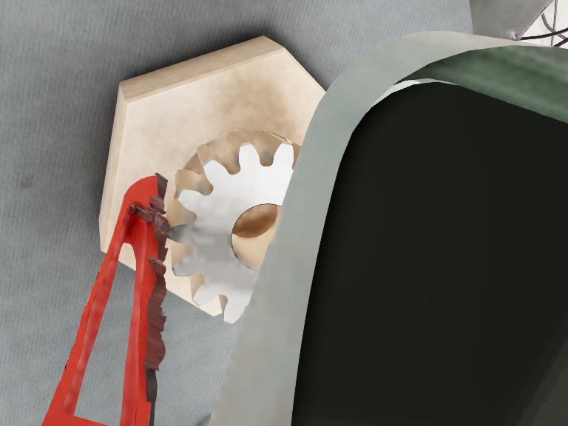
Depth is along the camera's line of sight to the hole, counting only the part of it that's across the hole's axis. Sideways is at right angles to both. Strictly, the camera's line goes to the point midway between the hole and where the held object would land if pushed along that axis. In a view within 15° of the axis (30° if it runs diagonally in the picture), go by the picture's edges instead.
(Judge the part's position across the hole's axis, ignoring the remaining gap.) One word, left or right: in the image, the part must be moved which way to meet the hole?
right
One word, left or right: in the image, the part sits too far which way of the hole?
left
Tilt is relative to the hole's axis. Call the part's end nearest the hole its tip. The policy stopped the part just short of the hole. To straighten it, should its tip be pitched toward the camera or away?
Its tip should be pitched toward the camera.
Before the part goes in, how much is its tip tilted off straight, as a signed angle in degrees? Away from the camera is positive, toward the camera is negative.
+15.0°
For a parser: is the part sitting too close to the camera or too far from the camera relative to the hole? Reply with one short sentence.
It is too close to the camera.
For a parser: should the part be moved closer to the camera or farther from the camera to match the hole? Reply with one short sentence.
It should be moved farther from the camera.
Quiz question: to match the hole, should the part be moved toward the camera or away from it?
Away from it
